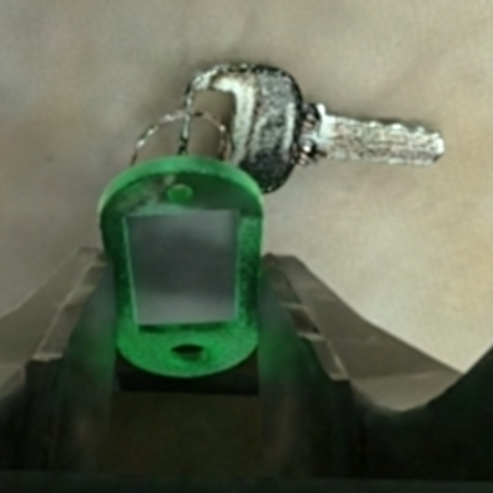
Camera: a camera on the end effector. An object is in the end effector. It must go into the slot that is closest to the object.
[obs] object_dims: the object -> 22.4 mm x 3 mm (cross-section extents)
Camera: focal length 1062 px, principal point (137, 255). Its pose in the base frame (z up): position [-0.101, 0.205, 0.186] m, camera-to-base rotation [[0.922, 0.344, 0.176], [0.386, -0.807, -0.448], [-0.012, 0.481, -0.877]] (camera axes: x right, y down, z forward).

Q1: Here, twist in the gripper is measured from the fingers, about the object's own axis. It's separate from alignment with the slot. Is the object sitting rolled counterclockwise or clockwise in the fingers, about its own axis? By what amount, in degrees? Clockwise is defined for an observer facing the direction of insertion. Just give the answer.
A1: 3° counterclockwise

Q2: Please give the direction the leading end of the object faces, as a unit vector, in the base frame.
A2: [0.41, -0.83, -0.39]

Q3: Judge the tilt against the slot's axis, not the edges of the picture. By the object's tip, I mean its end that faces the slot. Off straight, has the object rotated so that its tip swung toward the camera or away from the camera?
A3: Away from the camera

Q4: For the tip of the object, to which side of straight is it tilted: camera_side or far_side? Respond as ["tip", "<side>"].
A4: ["tip", "far_side"]

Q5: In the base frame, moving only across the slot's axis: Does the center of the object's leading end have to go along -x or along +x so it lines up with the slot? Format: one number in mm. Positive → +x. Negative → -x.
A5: -0.3

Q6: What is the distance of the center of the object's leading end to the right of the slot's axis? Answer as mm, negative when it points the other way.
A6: 0.4

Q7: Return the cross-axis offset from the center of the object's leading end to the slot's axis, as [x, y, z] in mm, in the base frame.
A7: [-0.3, -0.3, 0.3]

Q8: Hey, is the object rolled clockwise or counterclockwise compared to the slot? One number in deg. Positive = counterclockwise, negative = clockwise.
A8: 6

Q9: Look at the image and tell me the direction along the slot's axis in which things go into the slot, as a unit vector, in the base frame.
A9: [0.43, -0.84, -0.32]

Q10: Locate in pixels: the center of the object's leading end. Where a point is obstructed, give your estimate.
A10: (188, 370)

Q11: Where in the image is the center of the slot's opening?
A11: (187, 382)

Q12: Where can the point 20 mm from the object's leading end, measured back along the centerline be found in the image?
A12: (185, 298)

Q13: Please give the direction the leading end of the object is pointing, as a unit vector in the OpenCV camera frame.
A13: [0.06, 0.62, 0.78]

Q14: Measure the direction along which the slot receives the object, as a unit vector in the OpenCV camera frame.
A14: [0.08, 0.67, 0.74]

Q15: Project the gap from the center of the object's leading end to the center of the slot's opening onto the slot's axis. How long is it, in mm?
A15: 2.8 mm

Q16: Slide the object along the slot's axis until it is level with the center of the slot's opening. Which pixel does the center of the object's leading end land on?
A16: (189, 381)

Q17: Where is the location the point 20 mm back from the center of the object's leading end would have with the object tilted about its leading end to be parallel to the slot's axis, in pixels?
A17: (182, 290)
